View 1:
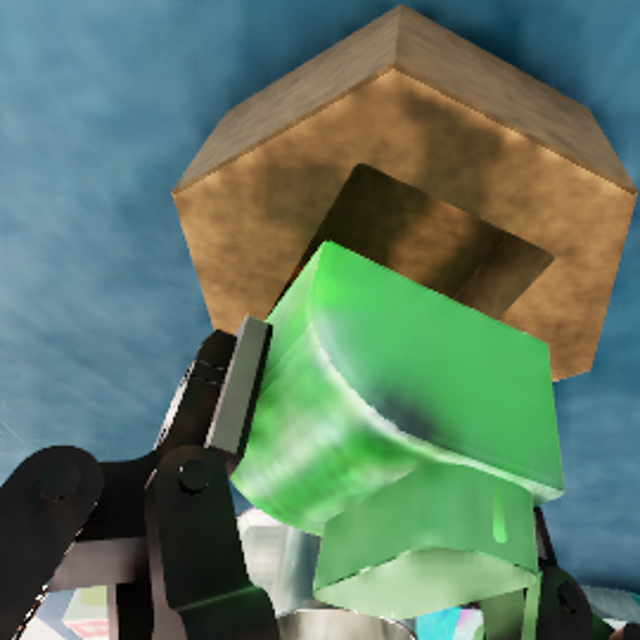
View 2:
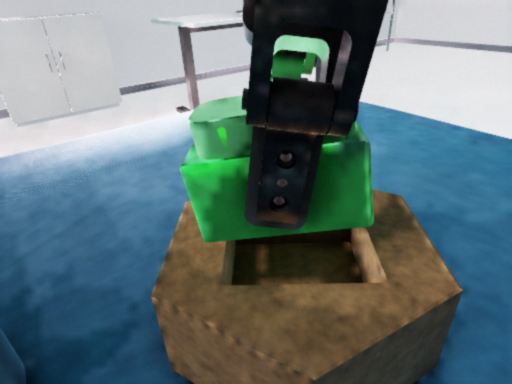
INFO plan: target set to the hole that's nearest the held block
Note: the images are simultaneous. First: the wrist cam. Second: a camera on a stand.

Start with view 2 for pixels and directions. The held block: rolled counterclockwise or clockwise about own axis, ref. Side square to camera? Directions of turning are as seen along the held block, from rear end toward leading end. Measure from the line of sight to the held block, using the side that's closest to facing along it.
Clockwise
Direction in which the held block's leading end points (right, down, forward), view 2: [0.18, 0.85, 0.50]
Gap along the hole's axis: 0.0216 m
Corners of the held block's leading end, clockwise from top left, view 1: (328, 235), (550, 340), (408, 434), (228, 366)
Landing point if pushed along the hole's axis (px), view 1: (380, 296)
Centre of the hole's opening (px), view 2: (296, 236)
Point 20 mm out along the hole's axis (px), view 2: (297, 201)
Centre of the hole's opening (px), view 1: (401, 290)
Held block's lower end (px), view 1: (376, 354)
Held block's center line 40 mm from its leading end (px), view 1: (352, 520)
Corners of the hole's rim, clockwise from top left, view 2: (231, 203), (354, 200), (388, 282), (218, 285)
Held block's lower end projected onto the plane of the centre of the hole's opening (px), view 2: (285, 231)
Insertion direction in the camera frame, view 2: [0.05, 0.86, 0.51]

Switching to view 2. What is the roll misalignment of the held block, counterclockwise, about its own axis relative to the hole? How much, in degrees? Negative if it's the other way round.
-2.9

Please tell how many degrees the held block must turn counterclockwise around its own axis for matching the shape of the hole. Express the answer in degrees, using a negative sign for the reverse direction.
2.9

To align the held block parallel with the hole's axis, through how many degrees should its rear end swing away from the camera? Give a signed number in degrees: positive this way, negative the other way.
0.8

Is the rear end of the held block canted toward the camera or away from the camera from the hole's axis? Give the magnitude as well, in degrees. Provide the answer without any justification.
Toward, 0.8°

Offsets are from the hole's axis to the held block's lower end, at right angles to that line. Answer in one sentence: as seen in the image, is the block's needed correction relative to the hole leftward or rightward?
Its needed correction is rightward.

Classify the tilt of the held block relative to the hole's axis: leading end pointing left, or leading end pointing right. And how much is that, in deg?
Right, 7.6°

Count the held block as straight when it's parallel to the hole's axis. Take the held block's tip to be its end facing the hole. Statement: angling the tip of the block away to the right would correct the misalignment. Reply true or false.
false

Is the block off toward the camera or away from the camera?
away from the camera

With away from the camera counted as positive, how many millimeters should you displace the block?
-3.8 mm
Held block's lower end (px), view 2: (285, 194)
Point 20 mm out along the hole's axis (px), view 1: (399, 344)
